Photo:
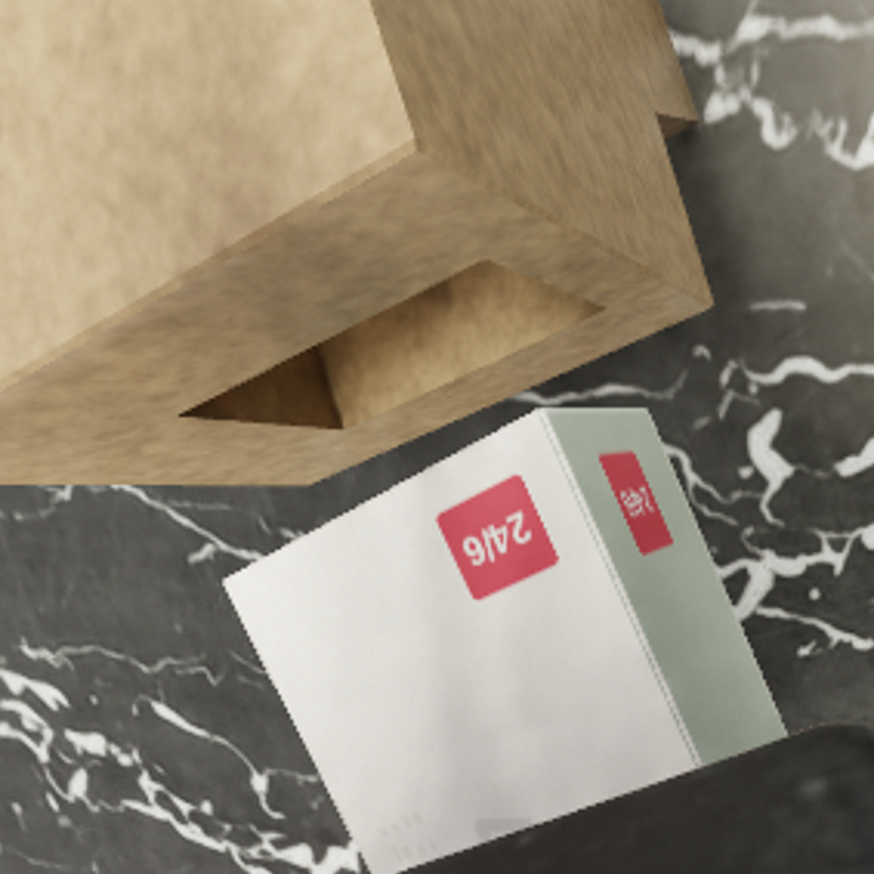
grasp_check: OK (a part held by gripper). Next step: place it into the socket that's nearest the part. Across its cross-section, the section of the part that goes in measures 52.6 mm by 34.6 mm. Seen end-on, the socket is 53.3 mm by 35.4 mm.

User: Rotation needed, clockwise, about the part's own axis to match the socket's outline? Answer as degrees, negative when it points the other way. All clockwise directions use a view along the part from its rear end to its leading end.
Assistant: -0.4

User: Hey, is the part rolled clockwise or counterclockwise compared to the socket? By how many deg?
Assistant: 0.4 degrees clockwise

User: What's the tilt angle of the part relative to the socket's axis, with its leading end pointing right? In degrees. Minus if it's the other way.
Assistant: -6.6

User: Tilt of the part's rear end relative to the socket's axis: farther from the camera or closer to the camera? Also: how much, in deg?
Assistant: 1.4 degrees farther

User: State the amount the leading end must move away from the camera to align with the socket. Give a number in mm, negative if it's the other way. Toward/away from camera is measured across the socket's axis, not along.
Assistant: 10.8

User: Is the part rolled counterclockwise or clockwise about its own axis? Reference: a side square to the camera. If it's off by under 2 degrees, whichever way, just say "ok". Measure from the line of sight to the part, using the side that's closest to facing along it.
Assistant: counterclockwise

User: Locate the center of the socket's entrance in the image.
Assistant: (401, 360)

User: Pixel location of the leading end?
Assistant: (443, 489)

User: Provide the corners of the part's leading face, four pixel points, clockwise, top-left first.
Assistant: (218, 580), (541, 405), (647, 405), (376, 546)

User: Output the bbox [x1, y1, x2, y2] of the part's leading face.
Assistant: [218, 405, 647, 580]

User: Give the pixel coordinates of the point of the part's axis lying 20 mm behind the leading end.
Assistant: (505, 622)

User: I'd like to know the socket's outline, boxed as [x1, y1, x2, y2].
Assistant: [175, 258, 608, 430]

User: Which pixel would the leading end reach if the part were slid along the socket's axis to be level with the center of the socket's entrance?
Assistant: (391, 336)

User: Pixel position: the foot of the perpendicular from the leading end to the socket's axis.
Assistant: (449, 501)

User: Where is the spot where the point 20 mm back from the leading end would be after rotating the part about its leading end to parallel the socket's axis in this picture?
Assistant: (490, 628)
